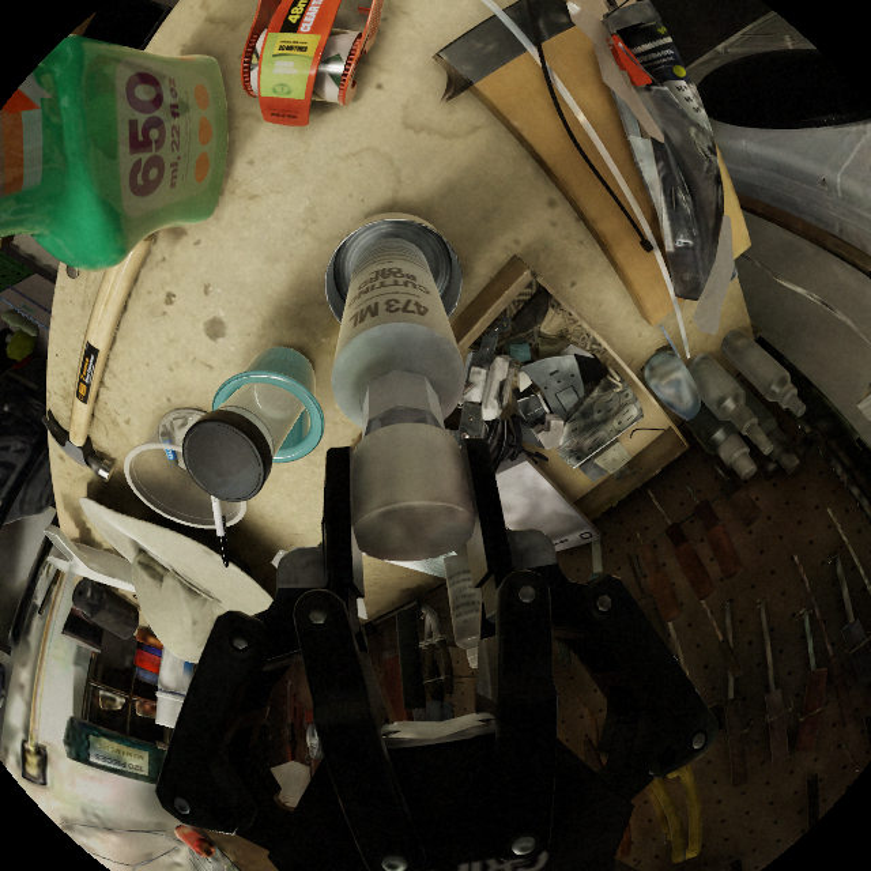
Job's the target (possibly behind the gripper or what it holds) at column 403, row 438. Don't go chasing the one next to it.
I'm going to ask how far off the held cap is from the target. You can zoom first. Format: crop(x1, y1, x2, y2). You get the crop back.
crop(300, 340, 530, 570)
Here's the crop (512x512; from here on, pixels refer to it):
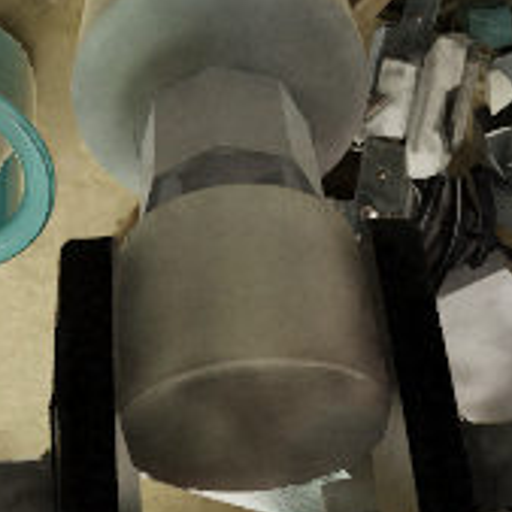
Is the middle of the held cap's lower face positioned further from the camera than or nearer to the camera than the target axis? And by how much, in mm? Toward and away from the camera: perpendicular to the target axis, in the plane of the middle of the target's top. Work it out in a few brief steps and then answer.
Leading end at [238, 267], target at [231, 218]
Gap along the axis ≈ 11.2 mm
Pushed straight on, it lands at [232, 210]
Its miss has a component of 8.1 px nearer to the camera
Scale that way ≈ 5.11 px/mm
Offset = 8.1 / 5.11 = 1.6 mm
=> nearer, 1.6 mm
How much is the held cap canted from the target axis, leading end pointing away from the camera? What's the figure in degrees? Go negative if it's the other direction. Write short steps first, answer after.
Leading end at [238, 267]
20 mm back along its center line: [251, 398]
If it were straight, that would be at [250, 391]
The difference has a component of 7.7 px further from the camera
At about 4.77 px/mm, that's 7.7 / 4.77 = 1.6 mm
Its back end leans asin(1.6 / 20) = 5° that way, so its leading end points nearer to the camera
=> -5
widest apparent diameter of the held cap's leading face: 243 px
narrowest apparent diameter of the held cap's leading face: 153 px
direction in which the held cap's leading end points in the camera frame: [-0.13, -0.74, 0.67]
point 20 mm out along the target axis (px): [241, 326]
